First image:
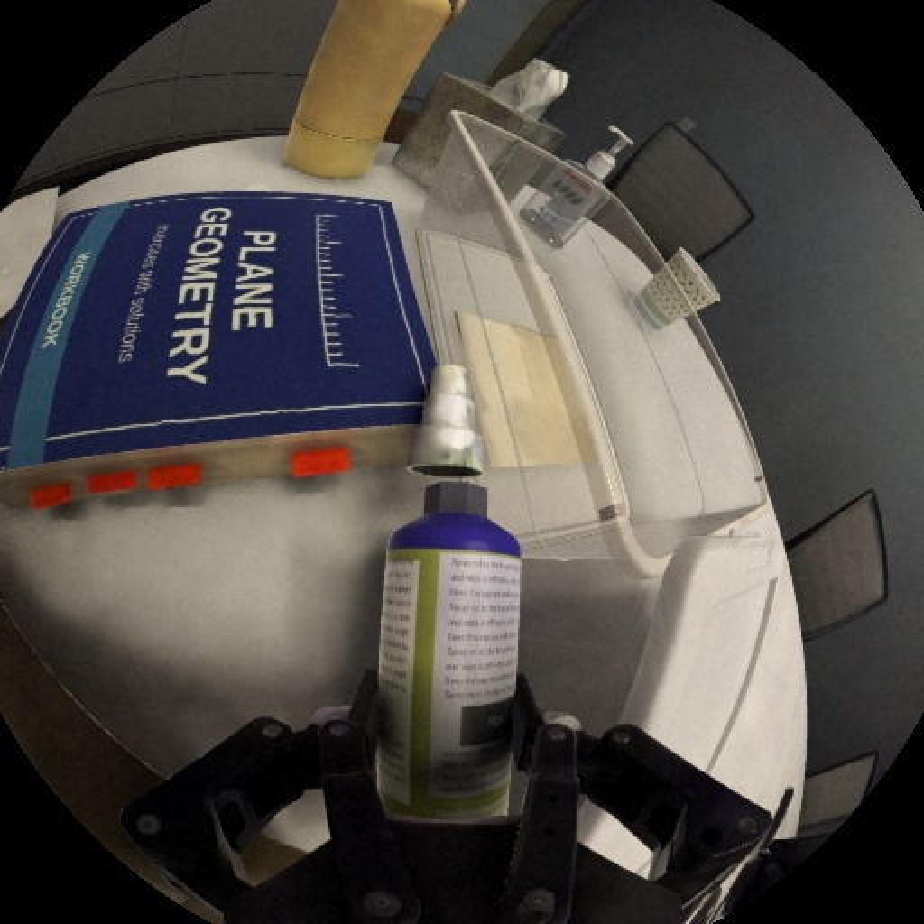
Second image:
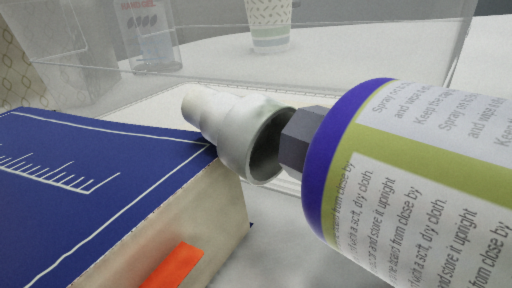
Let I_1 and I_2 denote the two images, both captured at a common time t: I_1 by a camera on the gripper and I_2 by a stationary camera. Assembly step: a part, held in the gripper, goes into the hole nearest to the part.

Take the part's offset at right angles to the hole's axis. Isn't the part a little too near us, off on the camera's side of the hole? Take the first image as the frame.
Yes

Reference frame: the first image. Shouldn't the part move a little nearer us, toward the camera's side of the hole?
No

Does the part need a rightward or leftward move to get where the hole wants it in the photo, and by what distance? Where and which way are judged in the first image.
Leftward, 5.9 mm

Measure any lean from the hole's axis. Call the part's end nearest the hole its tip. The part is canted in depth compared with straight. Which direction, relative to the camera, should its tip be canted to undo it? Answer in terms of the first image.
Toward the camera
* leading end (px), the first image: (457, 491)
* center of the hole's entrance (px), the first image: (444, 471)
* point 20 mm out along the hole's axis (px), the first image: (440, 520)
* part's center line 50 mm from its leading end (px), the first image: (450, 619)
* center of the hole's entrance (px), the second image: (275, 147)
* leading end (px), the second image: (303, 140)
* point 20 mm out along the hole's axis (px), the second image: (323, 173)
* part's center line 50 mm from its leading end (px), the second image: (469, 204)
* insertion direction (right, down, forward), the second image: [-0.73, -0.42, 0.54]
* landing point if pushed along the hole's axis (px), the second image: (284, 131)
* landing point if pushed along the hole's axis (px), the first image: (458, 471)

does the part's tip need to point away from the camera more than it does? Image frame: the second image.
no

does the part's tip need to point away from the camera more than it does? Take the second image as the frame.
no

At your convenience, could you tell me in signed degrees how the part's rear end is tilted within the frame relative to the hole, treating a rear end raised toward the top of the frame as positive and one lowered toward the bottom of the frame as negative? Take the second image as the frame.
+5°

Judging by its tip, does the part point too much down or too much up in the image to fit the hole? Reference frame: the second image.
down
